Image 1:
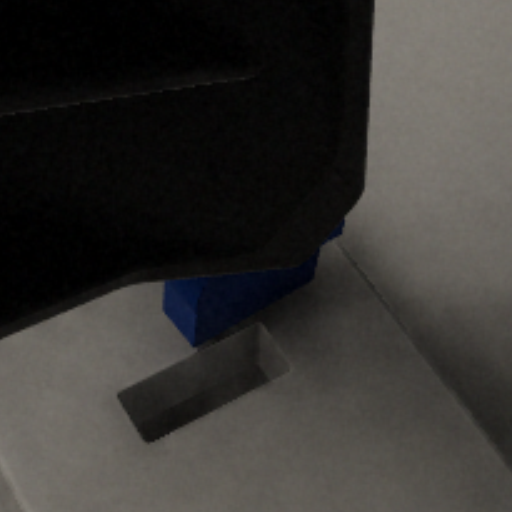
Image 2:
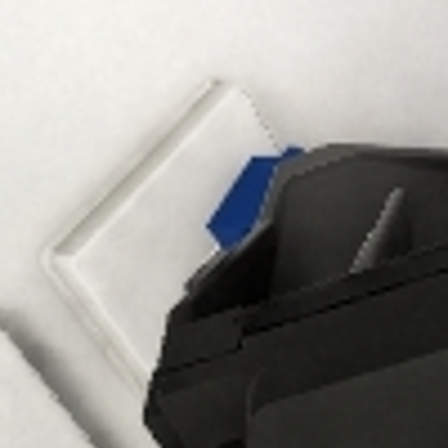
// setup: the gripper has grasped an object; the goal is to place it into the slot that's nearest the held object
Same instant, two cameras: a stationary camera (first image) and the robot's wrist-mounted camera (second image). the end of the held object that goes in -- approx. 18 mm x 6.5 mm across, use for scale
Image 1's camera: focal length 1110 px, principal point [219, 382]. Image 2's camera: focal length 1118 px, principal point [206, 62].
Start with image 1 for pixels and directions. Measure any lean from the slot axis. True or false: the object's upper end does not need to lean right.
true

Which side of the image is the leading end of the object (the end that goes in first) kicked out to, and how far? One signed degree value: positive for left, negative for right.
4.1°

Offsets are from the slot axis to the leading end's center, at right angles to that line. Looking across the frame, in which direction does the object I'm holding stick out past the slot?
To the right.

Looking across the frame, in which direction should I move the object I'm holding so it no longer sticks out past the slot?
To the left.

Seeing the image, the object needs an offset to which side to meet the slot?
The left

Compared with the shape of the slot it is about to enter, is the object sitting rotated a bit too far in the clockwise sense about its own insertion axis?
No

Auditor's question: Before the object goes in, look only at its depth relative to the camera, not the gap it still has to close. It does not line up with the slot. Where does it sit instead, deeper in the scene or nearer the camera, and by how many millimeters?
Deeper in the scene, 11.3 mm
